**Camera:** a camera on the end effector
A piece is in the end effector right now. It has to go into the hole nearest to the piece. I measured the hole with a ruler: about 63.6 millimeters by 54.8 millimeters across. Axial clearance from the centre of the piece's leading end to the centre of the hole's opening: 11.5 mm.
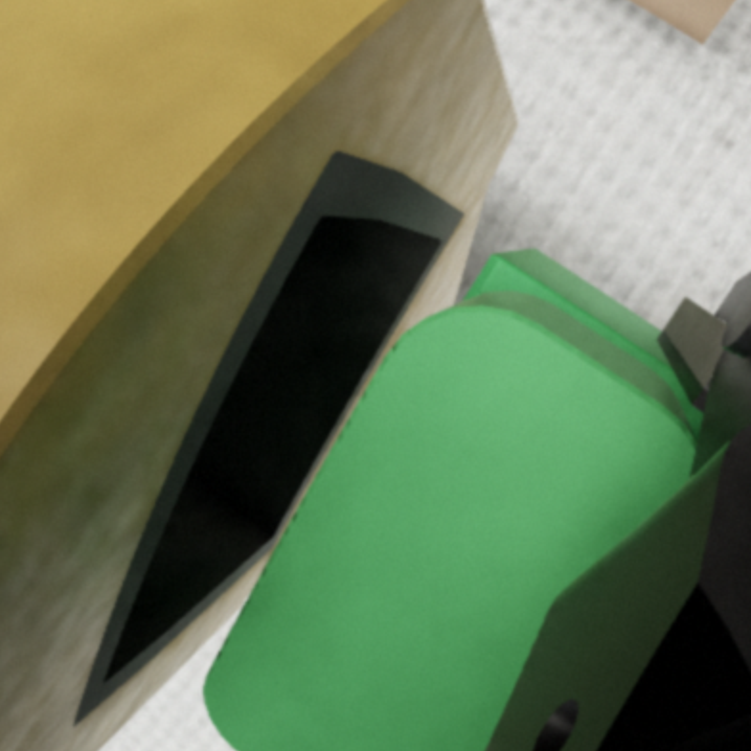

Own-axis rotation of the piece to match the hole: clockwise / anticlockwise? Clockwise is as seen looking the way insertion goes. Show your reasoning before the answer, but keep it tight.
Across its leading end, its midline runs from (277, 613) to (502, 245)
Matched to the hole, that would run from (270, 621) to (505, 245)
So it's rolled about 5° anticlockwise
Final answer: Clockwise
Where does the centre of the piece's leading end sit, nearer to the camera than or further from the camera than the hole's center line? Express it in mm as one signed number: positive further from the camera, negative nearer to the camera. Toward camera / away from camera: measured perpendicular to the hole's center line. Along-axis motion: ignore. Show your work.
Leading end at (371, 457), hole at (286, 436)
Gap along the axis ≈ 11.5 mm
Pushed straight in, it lands at (297, 407)
Its miss has a component of 6.1 px nearer to the camera
Scale that way ≈ 1.71 px/mm
Offset = 6.1 / 1.71 = 3.6 mm
Final answer: -3.6
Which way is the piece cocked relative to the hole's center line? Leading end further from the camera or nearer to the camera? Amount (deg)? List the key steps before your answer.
If it were straight, the piece would be seen about 84° from end-on
It's seen about 84° from end-on
Its tail end leans 84 - 84 = 0°
Final answer: 0°
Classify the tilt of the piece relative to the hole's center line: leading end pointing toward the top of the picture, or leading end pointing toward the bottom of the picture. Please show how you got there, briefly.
Leading end at (371, 457)
20 mm back along its center line: (503, 544)
If it were straight, that would be at (506, 540)
The difference has a component of 4.5 px toward the bottom of the picture
At about 7.81 px/mm, that's 4.5 / 7.81 = 0.6 mm
Its tail end leans asin(0.6 / 20) = 2° that way, so its leading end points toward the top of the picture
Final answer: Up
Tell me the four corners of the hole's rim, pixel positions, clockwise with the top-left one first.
(328, 203), (443, 240), (273, 537), (100, 689)
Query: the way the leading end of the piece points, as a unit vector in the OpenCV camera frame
[-0.84, -0.55, 0.06]
